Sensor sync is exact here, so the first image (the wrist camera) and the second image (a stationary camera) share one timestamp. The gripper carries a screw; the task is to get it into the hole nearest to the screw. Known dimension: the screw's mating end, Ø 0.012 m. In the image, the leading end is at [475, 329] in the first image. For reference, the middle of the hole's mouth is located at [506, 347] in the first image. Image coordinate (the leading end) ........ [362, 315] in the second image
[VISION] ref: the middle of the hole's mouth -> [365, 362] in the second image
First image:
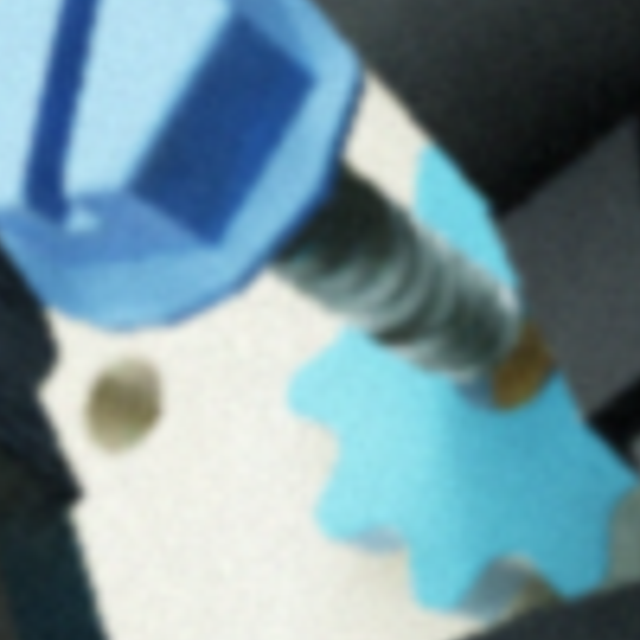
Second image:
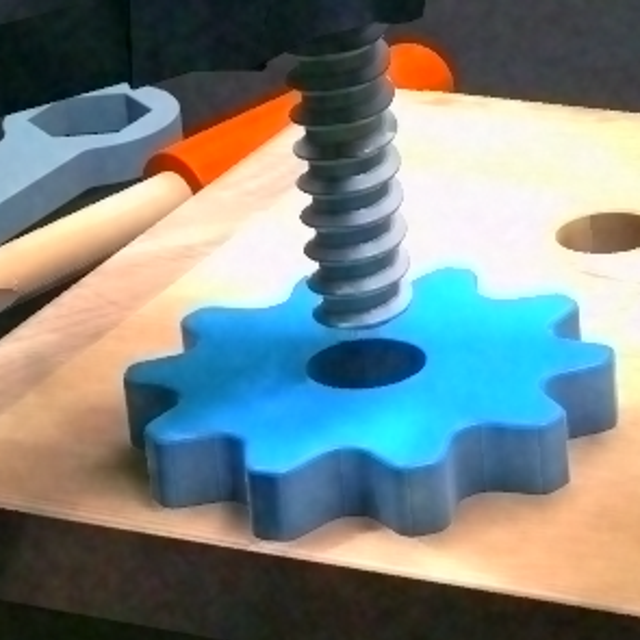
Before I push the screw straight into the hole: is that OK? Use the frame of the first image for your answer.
Not yet. Tilt the screw's back end 3 degrees down in the image, pivoting on its leading end. Then slide it straight in.
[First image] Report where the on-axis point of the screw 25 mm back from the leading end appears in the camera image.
[336, 232]
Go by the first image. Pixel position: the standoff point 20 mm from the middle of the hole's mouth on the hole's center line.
[393, 283]
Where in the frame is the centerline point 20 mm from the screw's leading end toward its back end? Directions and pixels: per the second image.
[345, 149]
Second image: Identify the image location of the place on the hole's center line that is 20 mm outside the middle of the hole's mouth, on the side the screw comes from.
[350, 194]
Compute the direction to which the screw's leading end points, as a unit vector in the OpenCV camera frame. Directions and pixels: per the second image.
[0.09, 0.85, 0.52]
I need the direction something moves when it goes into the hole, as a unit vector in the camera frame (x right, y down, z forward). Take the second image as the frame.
[0.09, 0.88, 0.47]
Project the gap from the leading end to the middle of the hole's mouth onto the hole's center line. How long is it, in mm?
6 mm
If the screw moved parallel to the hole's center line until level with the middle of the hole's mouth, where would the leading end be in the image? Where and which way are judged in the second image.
[366, 362]
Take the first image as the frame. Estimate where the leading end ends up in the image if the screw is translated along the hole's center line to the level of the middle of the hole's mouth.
[505, 346]
